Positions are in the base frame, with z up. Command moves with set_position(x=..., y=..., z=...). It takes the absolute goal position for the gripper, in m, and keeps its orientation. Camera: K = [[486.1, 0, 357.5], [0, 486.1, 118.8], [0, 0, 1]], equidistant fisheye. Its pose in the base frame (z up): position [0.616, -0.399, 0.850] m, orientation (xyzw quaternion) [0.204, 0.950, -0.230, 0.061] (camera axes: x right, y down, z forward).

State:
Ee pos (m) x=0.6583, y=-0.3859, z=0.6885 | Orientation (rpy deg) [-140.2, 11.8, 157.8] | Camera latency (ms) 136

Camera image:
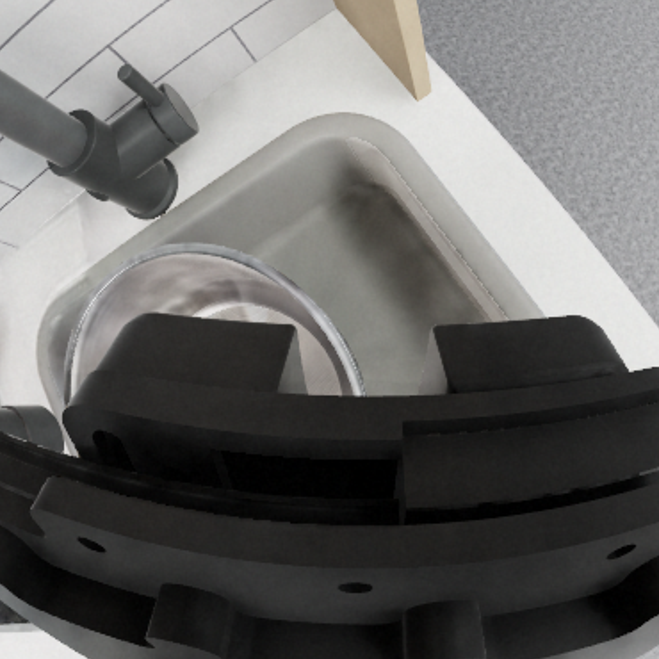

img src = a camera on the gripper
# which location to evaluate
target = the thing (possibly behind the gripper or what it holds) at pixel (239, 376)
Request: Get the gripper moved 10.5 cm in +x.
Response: set_position(x=0.7633, y=-0.3859, z=0.6885)
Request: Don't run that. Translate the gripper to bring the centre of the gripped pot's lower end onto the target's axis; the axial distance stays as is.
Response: set_position(x=0.6651, y=-0.3963, z=0.6885)
